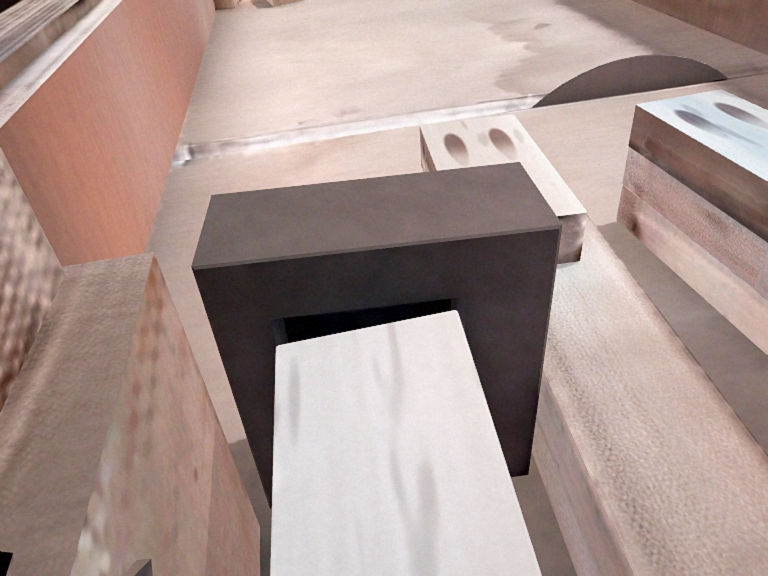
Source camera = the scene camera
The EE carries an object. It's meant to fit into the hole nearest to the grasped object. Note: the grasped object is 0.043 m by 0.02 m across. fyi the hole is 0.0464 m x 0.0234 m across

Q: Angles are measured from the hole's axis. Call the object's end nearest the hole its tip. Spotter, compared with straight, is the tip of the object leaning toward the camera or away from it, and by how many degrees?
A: Toward the camera, 4°
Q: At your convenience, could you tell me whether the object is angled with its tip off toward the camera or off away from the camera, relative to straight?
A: Toward
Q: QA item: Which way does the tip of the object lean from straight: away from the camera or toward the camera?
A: The tip leans 4° toward the camera.
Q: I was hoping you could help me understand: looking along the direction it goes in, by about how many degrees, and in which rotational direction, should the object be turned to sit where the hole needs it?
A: 6° clockwise
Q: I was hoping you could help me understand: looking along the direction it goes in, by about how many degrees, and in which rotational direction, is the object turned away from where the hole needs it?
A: 6° counterclockwise
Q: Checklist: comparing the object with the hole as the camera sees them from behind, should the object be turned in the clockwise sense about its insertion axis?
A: Yes
